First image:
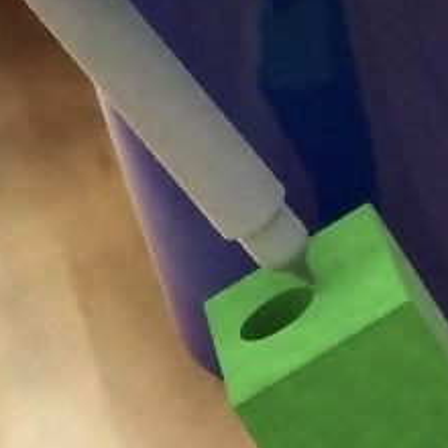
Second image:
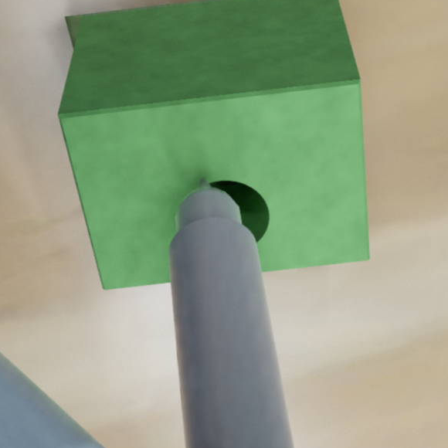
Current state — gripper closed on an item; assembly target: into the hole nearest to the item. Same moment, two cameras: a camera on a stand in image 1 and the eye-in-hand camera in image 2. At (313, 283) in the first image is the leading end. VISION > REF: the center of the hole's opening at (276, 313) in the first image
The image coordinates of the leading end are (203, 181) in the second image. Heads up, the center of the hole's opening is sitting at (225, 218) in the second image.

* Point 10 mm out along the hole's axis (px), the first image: (241, 260)
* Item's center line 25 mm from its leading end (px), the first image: (213, 163)
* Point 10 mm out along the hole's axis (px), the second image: (226, 259)
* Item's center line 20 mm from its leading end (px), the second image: (216, 277)
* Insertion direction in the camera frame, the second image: [-0.05, -0.59, 0.80]
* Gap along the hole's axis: 0 mm
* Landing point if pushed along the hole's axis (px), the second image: (203, 180)
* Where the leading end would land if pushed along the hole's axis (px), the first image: (313, 284)
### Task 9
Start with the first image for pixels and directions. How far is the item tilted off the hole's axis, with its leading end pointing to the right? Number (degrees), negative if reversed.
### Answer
6
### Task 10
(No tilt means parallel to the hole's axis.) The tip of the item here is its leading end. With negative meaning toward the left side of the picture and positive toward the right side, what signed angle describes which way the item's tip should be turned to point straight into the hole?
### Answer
-6°
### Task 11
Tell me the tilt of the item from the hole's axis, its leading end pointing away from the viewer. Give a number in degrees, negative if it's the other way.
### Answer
4
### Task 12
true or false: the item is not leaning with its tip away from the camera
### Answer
false
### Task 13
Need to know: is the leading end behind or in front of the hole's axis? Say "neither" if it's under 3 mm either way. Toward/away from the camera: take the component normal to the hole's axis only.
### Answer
neither
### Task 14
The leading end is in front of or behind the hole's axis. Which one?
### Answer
Behind
